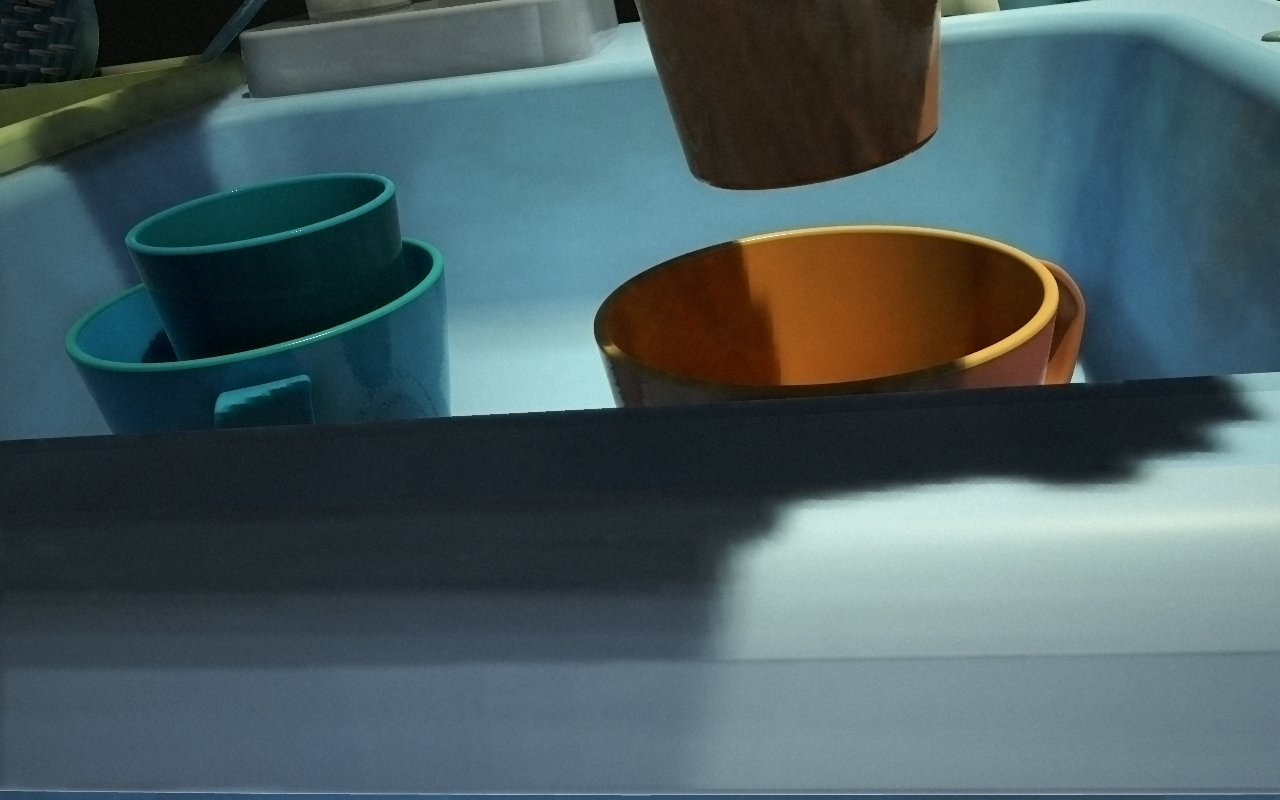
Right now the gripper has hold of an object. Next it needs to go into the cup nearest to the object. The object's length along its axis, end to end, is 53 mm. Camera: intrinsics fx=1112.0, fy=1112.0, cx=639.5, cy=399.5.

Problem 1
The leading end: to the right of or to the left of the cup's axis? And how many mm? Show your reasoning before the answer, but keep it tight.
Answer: Leading end at (812, 151), cup at (816, 293)
Gap along the axis ≈ 18.2 mm
Pushed straight in, it lands at (821, 291)
Its miss has a component of 4.6 px right
Scale that way ≈ 7.86 px/mm
Offset = 4.6 / 7.86 = 0.6 mm
Answer: Right, 0.6 mm

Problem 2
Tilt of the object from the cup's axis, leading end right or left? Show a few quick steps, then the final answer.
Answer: Leading end at (812, 151)
10 mm back along its center line: (799, 69)
If it were straight, that would be at (806, 68)
The difference has a component of 7.2 px left
At about 8.57 px/mm, that's 7.2 / 8.57 = 0.8 mm
Its tail end leans asin(0.8 / 10) = 5° that way, so its leading end points right
Answer: Right

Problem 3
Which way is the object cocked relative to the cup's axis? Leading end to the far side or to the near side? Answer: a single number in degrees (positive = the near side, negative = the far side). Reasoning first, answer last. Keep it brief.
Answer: If it were straight, the object would be seen about 77° from end-on
It's seen about 76° from end-on
Its tail end leans 77 - 76 = 1° to the near side, so its leading end points to the far side
Answer: -1

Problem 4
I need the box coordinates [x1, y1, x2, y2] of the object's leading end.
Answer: [691, 115, 940, 193]

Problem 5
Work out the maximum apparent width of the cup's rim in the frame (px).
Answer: 439 px

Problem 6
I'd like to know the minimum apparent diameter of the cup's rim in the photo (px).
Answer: 153 px

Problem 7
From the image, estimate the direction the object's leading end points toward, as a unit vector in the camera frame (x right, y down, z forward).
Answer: [0.21, 0.88, 0.42]

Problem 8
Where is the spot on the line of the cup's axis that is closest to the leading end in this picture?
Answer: (807, 153)
